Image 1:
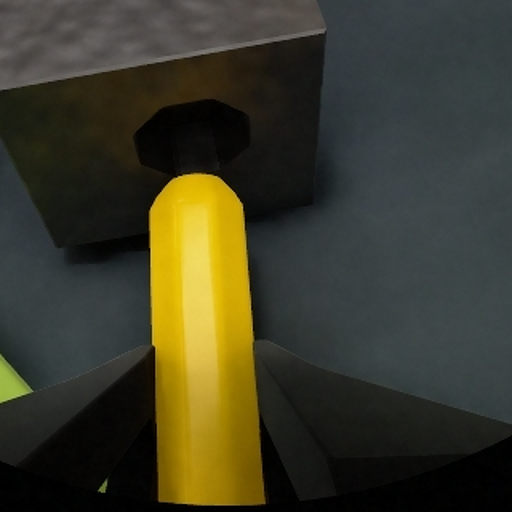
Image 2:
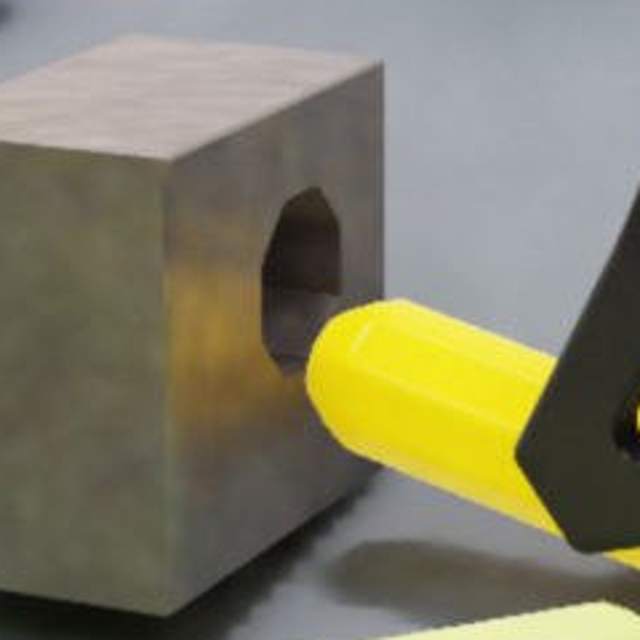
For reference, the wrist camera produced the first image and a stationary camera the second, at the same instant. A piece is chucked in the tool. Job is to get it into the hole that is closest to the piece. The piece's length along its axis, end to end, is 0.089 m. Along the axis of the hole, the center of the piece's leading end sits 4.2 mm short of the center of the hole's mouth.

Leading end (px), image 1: (195, 184)
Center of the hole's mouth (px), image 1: (193, 140)
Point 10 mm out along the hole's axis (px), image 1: (200, 182)
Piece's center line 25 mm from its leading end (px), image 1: (201, 310)
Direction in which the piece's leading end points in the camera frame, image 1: [-0.03, -0.91, 0.42]
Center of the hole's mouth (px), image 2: (301, 281)
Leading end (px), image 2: (330, 356)
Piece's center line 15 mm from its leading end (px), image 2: (436, 398)
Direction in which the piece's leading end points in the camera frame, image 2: [-0.84, -0.31, 0.44]
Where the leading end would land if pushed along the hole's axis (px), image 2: (298, 352)
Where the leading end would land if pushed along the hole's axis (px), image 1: (192, 167)

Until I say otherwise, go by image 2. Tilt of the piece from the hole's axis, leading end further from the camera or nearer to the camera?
Further

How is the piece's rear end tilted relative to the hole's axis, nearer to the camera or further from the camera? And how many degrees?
3 deg nearer

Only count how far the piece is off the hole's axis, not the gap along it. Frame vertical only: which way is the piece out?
Toward the bottom

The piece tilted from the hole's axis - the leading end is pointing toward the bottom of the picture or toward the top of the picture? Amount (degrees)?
13 deg up

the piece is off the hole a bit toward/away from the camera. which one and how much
away, 1.7 mm

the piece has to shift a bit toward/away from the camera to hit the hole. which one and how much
toward, 1.7 mm

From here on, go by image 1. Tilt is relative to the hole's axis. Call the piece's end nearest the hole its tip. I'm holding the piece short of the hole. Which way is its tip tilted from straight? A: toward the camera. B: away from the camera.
A
